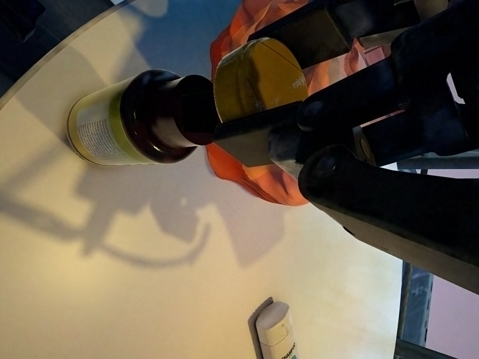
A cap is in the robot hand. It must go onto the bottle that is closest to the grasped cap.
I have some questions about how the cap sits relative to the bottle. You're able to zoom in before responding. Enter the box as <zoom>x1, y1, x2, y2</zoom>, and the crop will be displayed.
<zoom>130, 30, 300, 200</zoom>
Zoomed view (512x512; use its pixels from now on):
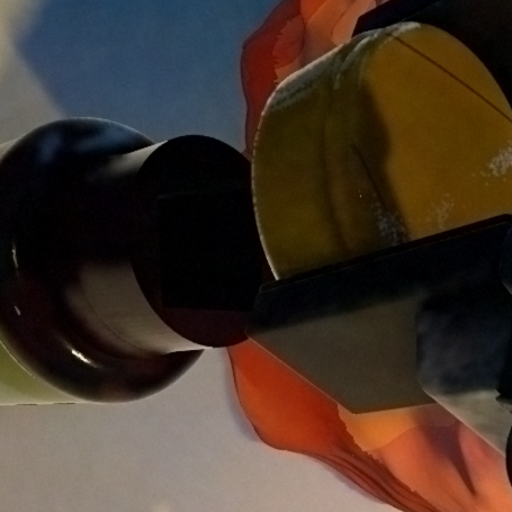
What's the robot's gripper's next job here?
Swing the cap's rear end 6 degrees toward the bottom of the picture, pivoting on its leading end. Then push it straight on.
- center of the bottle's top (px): (213, 243)
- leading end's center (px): (361, 215)
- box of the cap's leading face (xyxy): [250, 65, 450, 361]
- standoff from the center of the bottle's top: 30.1 mm
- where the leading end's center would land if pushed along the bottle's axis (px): (215, 244)
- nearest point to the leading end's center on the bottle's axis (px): (359, 213)
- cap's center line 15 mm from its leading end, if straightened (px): (453, 196)
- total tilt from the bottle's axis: 6 degrees
